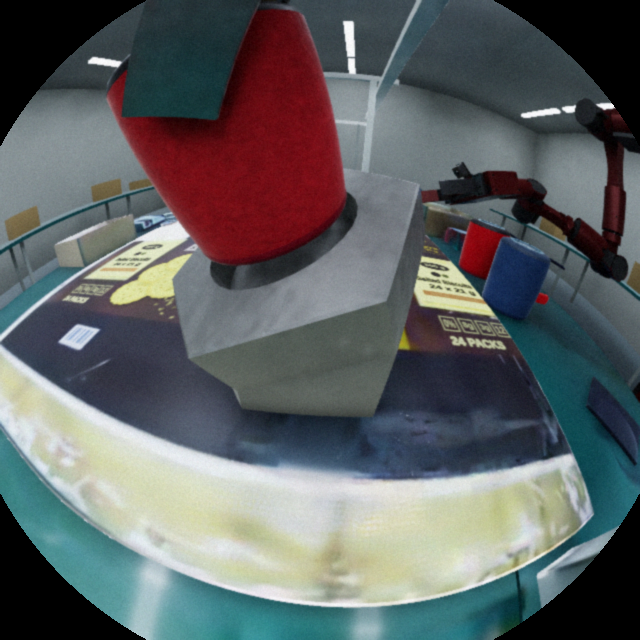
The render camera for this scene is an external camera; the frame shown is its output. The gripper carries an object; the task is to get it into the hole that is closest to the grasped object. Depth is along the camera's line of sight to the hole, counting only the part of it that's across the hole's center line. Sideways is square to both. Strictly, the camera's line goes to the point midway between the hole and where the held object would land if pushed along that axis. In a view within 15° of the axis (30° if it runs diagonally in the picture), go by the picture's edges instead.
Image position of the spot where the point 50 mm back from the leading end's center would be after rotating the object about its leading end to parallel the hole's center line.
[219, 122]
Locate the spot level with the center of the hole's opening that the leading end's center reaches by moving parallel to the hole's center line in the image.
[276, 223]
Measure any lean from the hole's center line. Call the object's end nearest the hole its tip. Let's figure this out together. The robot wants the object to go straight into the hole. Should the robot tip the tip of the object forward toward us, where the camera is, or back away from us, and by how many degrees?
Forward toward us, 6.3 degrees.
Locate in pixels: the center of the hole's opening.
[277, 228]
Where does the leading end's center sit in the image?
[270, 212]
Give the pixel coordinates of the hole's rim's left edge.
[209, 269]
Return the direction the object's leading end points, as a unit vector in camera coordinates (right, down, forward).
[0.22, 0.53, 0.82]
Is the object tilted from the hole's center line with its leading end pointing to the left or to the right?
Left
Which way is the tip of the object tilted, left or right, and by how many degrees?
Left, 5.1 degrees
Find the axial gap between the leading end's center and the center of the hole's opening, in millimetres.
7.2 mm
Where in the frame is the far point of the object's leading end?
[257, 187]
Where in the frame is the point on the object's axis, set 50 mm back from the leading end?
[230, 117]
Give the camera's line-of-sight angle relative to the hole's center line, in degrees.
64.2 degrees
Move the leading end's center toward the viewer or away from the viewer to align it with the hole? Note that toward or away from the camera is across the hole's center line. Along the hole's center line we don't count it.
Toward
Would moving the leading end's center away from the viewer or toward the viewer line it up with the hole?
Toward
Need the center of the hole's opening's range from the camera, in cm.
12.3 cm
